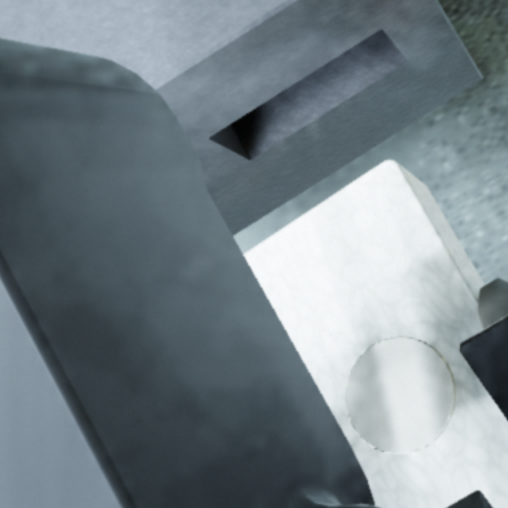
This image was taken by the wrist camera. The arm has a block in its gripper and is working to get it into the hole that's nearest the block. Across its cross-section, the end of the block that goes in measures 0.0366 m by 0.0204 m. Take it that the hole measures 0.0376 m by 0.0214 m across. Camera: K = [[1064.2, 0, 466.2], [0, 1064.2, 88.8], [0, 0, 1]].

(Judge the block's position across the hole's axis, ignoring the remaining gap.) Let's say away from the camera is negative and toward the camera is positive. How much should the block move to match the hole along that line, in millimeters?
-3 mm

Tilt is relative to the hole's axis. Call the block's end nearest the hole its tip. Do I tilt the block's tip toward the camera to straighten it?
Yes.

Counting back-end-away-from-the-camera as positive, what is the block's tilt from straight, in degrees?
-4 degrees

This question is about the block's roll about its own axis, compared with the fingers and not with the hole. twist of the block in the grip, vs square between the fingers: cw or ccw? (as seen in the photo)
cw

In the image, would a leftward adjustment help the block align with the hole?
No
